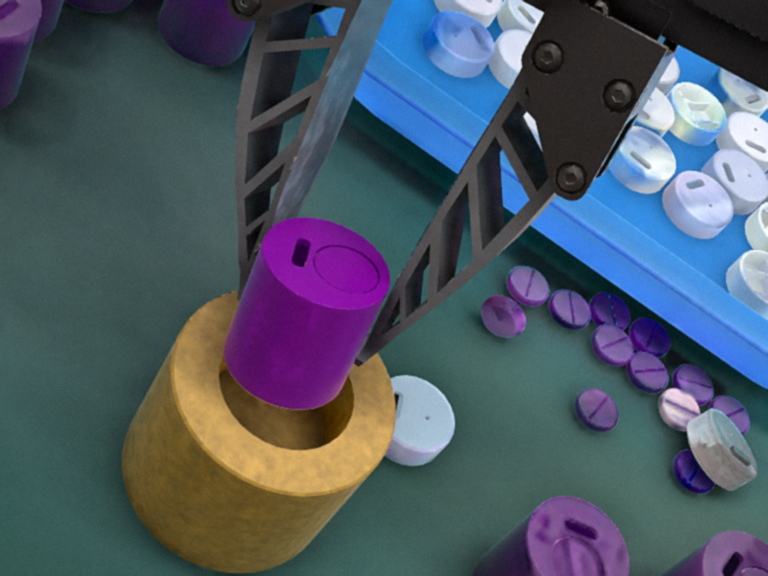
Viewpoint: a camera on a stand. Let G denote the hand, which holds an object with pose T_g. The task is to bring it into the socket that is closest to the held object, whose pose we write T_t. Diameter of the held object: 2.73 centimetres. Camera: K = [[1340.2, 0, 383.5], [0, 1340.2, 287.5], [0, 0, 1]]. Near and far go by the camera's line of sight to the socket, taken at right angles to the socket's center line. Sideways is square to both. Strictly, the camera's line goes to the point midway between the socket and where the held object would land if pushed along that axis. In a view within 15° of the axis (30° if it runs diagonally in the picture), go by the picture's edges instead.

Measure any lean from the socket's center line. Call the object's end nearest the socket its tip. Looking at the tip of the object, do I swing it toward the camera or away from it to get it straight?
Away
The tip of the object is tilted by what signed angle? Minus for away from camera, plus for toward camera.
+10°
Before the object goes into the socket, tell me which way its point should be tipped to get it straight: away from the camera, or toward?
Away
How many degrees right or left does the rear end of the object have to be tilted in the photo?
8° right.
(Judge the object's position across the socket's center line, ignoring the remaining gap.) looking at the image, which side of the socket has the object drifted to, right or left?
left
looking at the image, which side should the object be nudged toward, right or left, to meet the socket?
right
